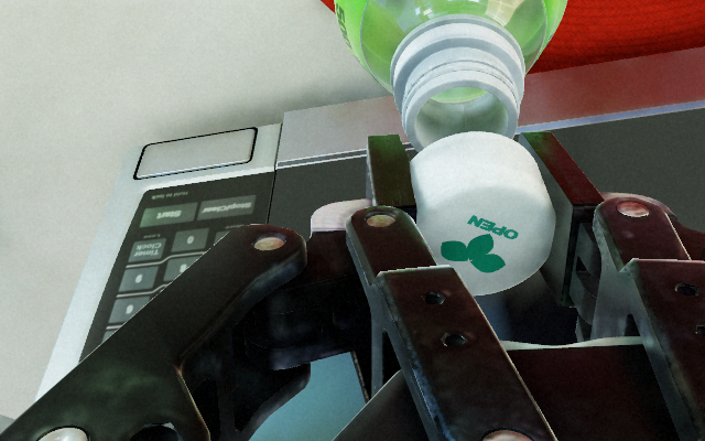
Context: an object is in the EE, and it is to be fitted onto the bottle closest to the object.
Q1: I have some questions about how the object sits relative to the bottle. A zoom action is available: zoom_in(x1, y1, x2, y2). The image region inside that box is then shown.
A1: zoom_in(320, 40, 630, 350)
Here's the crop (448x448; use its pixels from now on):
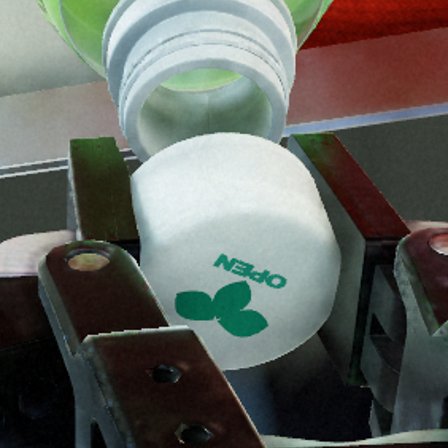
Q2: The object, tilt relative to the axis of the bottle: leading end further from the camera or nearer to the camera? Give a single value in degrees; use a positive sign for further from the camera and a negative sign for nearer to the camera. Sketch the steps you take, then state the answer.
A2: If it were straight, the object would be seen about 44° from end-on
It's seen about 39° from end-on
Its rear end leans 44 - 39 = 5° nearer to the camera, so its leading end points further from the camera
So: +5
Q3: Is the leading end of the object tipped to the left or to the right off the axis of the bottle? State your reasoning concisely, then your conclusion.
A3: Leading end at [213, 216]
10 mm back along its center line: [225, 260]
If it were straight, that would be at [217, 266]
The difference has a component of 7.7 px to the right
At about 7.36 px/mm, that's 7.7 / 7.36 = 1.0 mm
Its rear end leans asin(1.0 / 10) = 6° that way, so its leading end points to the left
So: Left
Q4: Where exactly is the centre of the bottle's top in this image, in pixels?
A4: [204, 124]
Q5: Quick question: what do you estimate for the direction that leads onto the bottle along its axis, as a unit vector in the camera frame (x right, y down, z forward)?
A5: [0.04, -0.72, 0.70]
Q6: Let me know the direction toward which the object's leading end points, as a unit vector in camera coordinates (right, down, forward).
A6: [-0.05, -0.63, 0.77]
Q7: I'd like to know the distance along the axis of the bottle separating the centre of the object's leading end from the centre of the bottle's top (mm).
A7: 21.0
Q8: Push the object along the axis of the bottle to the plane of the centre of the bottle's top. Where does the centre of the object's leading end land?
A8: [205, 123]
